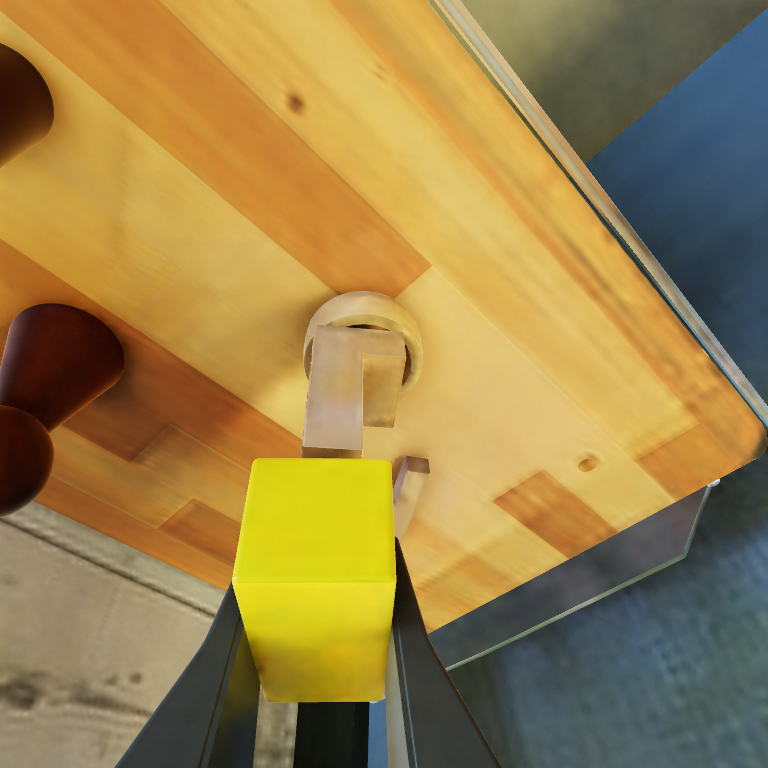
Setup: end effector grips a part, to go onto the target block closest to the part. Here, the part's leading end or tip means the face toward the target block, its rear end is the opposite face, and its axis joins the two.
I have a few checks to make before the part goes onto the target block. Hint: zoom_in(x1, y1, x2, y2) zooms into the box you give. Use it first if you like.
zoom_in(100, 380, 480, 760)
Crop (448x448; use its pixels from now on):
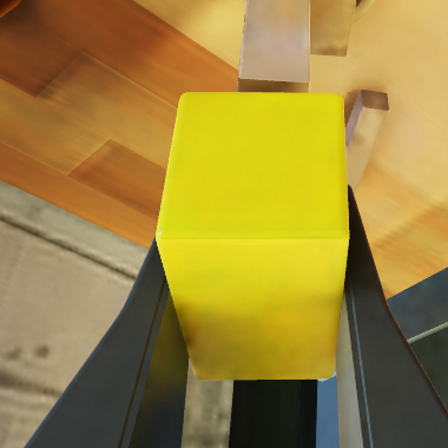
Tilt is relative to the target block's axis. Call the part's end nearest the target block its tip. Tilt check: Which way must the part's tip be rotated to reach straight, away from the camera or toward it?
The tip must be rotated 6° away from the camera.
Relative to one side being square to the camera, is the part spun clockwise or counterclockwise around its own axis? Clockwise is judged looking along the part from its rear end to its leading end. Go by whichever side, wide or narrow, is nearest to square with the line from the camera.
Counterclockwise
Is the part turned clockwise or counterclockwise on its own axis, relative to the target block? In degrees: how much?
4° counterclockwise
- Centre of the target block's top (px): (270, 129)
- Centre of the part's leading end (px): (266, 182)
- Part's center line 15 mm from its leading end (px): (263, 250)
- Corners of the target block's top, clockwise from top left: (237, 79), (311, 83), (300, 174), (234, 171)
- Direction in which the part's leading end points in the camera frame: [-0.02, -0.69, 0.72]
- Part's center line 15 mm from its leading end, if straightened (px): (263, 246)
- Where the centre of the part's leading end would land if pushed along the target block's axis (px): (269, 129)
